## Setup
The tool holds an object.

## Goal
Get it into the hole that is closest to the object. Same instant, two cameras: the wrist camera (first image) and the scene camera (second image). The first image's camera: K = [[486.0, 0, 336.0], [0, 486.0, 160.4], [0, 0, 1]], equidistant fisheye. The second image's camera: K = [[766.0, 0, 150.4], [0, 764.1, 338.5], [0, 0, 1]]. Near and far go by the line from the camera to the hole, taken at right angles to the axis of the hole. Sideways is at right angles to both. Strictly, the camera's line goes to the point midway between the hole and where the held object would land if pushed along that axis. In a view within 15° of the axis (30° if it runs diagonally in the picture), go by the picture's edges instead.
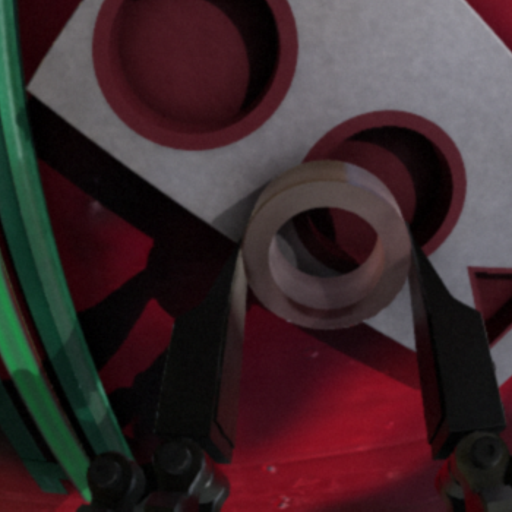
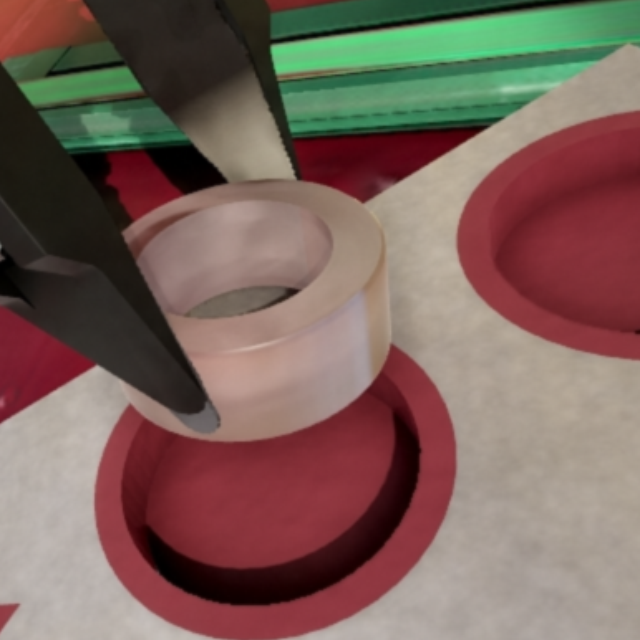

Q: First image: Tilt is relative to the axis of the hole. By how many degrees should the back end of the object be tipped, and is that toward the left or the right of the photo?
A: 7°, toward the right.

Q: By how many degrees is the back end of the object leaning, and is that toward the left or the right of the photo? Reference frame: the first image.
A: 7°, toward the left.

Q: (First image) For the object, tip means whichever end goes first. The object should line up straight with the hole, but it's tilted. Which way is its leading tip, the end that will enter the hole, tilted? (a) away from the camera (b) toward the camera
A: a

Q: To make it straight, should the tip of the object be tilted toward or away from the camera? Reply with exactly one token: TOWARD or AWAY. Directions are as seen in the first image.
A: TOWARD
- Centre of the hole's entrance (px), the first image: (382, 199)
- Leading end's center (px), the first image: (326, 232)
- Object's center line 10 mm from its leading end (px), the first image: (326, 248)
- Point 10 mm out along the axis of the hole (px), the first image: (392, 215)
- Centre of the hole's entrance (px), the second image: (260, 457)
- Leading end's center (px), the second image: (249, 341)
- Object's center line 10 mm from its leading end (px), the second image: (238, 291)
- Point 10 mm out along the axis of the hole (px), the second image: (240, 417)
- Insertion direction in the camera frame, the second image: [0.37, 0.64, 0.67]
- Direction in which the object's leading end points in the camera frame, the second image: [0.24, 0.75, 0.62]
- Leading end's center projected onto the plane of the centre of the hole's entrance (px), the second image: (258, 360)
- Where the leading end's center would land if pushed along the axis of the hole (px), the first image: (323, 225)
